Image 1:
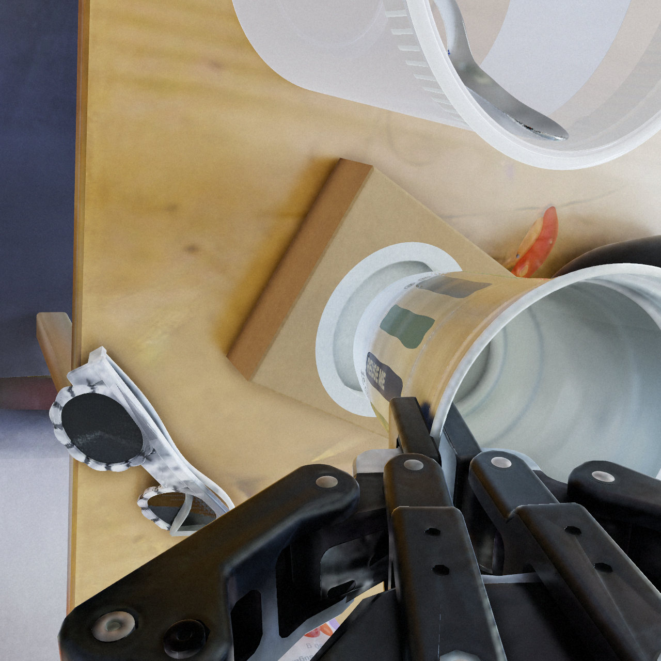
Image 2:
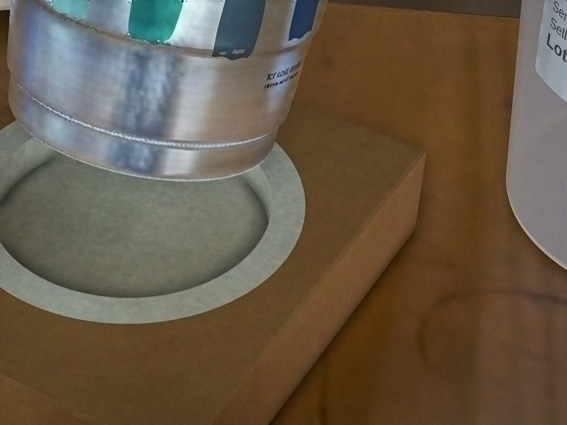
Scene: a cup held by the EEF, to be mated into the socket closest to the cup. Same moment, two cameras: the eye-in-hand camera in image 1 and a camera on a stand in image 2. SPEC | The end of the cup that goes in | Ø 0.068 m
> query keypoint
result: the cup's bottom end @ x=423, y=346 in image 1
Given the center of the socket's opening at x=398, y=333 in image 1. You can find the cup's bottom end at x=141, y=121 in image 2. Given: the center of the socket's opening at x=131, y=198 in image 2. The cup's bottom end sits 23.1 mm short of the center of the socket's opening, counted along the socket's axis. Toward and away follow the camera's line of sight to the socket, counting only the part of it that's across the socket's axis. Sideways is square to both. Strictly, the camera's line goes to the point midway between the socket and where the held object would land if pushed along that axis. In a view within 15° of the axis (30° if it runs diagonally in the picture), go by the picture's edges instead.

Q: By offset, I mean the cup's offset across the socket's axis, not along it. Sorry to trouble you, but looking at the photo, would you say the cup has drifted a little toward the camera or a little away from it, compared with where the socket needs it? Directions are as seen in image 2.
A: away
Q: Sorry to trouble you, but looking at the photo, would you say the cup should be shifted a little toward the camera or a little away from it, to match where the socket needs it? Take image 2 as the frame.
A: toward
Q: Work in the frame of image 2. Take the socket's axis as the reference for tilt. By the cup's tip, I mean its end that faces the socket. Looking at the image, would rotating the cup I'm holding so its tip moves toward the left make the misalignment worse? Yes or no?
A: Yes
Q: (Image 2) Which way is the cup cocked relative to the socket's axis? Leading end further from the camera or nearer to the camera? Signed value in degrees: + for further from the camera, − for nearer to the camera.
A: -15
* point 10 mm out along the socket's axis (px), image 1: x=410, y=340
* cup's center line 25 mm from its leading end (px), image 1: x=446, y=360
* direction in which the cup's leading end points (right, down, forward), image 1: [-0.23, -0.20, 0.95]
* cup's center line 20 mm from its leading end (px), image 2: x=156, y=46
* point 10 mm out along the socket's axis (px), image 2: x=130, y=168
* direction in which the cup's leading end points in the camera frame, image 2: [-0.21, 0.88, 0.43]
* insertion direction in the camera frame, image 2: [-0.05, 0.74, 0.67]
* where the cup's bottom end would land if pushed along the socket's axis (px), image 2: x=142, y=192
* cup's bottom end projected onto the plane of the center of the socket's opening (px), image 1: x=394, y=328
